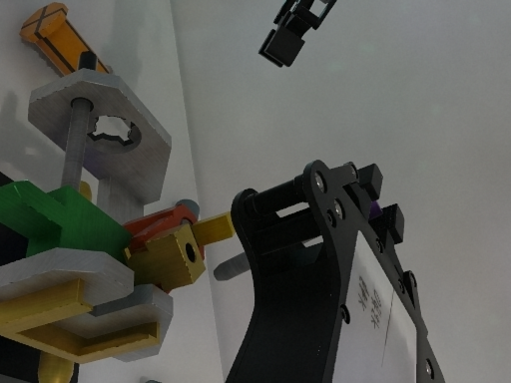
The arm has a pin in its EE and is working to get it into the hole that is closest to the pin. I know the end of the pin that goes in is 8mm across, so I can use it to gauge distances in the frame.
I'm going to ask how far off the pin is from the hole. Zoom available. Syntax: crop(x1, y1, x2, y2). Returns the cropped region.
crop(130, 210, 270, 350)
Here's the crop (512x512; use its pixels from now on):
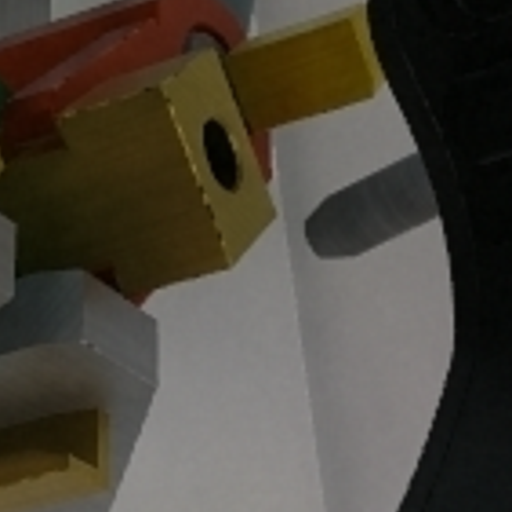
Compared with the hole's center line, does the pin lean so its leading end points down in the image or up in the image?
Down
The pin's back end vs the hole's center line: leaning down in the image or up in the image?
Up
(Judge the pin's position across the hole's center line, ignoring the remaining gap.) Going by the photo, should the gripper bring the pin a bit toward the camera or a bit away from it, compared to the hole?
A bit away from the camera, 4 mm.
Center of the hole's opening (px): (222, 153)
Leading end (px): (313, 239)
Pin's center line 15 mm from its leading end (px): (420, 187)
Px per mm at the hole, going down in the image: 8.1
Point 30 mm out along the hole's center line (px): (442, 85)
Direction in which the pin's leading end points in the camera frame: [-0.86, 0.45, 0.23]
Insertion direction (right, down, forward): [-0.92, 0.30, 0.25]
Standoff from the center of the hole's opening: 10 mm
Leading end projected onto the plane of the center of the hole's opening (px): (237, 262)
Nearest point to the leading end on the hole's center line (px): (296, 130)
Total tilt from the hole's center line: 9°
